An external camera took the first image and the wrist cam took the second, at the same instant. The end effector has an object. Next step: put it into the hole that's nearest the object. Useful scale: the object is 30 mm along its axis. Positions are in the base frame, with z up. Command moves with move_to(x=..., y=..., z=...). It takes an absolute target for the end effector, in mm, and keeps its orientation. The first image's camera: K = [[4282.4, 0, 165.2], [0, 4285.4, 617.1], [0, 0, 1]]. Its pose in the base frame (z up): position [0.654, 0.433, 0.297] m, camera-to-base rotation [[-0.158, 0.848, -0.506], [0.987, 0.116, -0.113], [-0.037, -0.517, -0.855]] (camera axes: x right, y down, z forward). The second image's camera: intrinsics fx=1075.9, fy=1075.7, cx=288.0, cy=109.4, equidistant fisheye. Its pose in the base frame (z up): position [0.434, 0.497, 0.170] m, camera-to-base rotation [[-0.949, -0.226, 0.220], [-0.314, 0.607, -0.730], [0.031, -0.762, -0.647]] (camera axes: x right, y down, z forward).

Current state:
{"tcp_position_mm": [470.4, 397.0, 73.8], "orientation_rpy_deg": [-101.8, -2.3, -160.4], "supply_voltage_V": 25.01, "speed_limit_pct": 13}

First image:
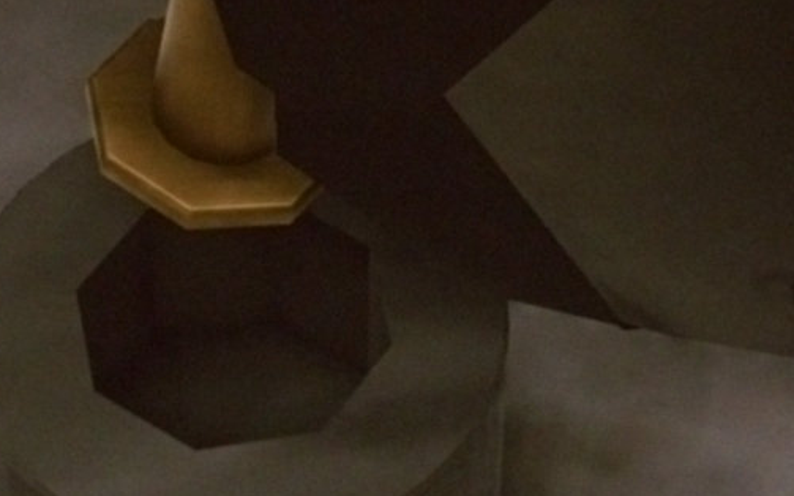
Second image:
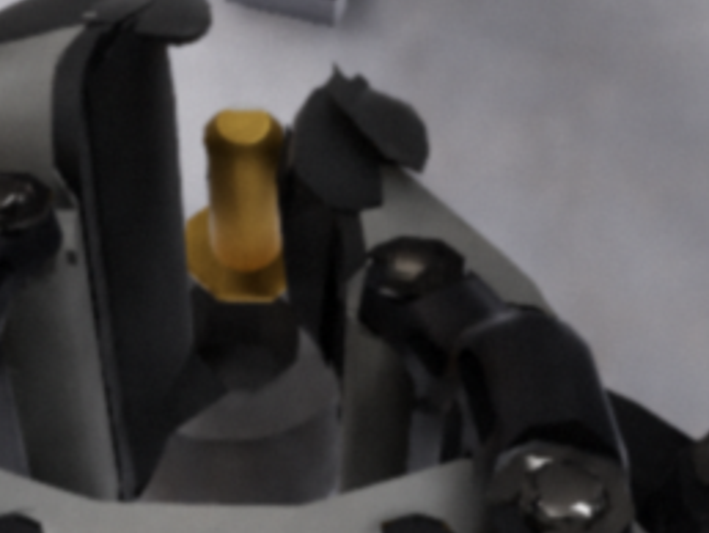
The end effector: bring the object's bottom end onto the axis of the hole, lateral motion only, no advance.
move_to(x=472.8, y=398.1, z=73.8)

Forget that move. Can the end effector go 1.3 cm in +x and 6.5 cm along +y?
move_to(x=483.4, y=462.0, z=73.8)
